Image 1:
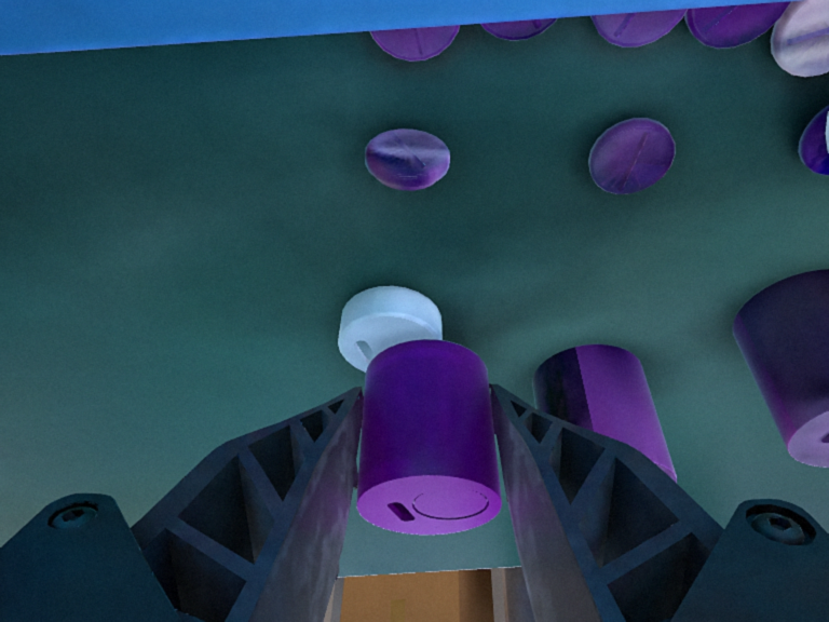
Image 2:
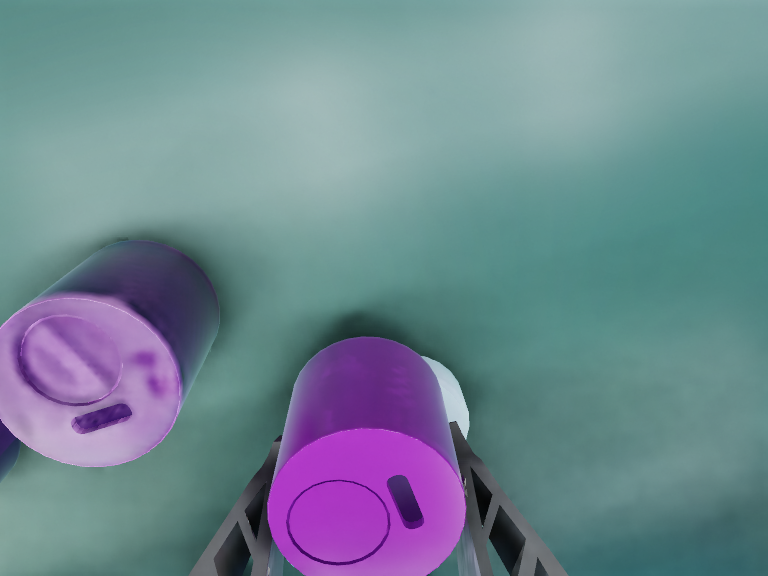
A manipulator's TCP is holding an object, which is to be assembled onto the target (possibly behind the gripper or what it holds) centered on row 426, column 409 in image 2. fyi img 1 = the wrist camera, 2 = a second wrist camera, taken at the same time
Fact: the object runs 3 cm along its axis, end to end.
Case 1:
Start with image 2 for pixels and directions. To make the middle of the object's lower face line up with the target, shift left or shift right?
Right
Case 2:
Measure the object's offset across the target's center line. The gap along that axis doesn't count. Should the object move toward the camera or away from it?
away
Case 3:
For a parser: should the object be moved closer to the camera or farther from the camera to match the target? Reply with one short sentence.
It should be moved farther from the camera.
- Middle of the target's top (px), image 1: [390, 347]
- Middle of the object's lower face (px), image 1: [426, 377]
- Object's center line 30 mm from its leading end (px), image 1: [429, 507]
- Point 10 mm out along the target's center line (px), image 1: [387, 385]
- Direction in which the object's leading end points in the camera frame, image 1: [0.00, -0.74, 0.67]
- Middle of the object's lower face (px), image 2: [367, 404]
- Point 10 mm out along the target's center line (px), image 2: [414, 457]
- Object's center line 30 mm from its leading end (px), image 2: [367, 514]
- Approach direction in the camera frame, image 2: [-0.05, -0.34, 0.94]
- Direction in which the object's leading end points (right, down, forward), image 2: [-0.02, -0.33, 0.94]
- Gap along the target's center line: 3.0 mm
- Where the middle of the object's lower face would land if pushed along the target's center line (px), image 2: [366, 396]
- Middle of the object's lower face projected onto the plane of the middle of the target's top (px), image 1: [426, 366]
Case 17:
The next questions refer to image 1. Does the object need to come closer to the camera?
Yes.
